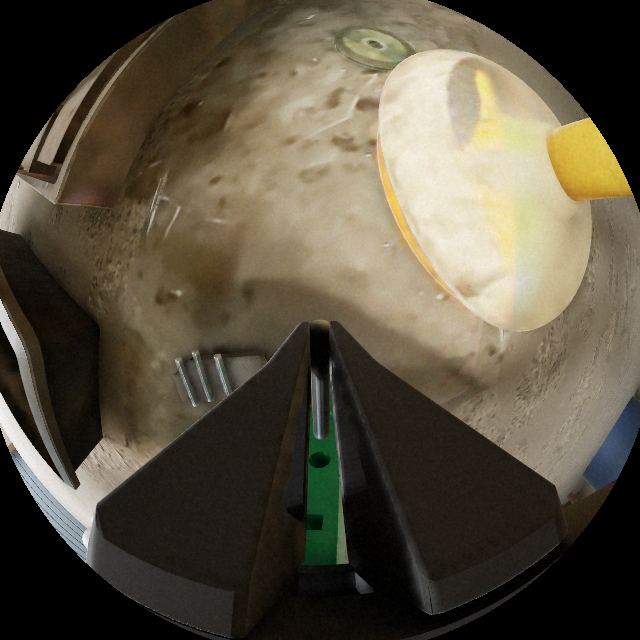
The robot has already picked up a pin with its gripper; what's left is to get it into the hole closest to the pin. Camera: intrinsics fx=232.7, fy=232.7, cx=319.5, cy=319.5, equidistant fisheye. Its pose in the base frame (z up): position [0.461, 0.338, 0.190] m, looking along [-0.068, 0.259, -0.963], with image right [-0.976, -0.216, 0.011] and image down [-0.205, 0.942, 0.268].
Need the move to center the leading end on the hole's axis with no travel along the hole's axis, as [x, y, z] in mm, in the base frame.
[3.6, 1.3, -3.4]

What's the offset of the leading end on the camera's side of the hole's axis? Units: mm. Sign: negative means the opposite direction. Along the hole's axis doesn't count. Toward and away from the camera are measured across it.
3.9

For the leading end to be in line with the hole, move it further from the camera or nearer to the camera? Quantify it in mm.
Further, 3.9 mm

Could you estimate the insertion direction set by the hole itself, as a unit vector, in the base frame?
[-0.34, 0.94, 0.00]

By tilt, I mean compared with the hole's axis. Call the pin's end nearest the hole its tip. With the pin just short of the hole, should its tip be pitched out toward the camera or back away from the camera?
Out toward the camera

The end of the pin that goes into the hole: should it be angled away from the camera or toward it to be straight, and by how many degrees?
Toward the camera, 2°

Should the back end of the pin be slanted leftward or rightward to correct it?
It should be slanted leftward.

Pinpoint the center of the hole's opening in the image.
x=319, y=459

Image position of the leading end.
x=321, y=436

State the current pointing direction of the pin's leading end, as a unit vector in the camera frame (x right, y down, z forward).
[0.02, 0.96, 0.28]

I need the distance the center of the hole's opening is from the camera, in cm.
12.7 cm

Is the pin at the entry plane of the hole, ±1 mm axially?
No

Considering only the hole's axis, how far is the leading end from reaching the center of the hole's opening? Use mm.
21.0 mm

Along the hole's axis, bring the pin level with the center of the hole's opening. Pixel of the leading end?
x=327, y=463
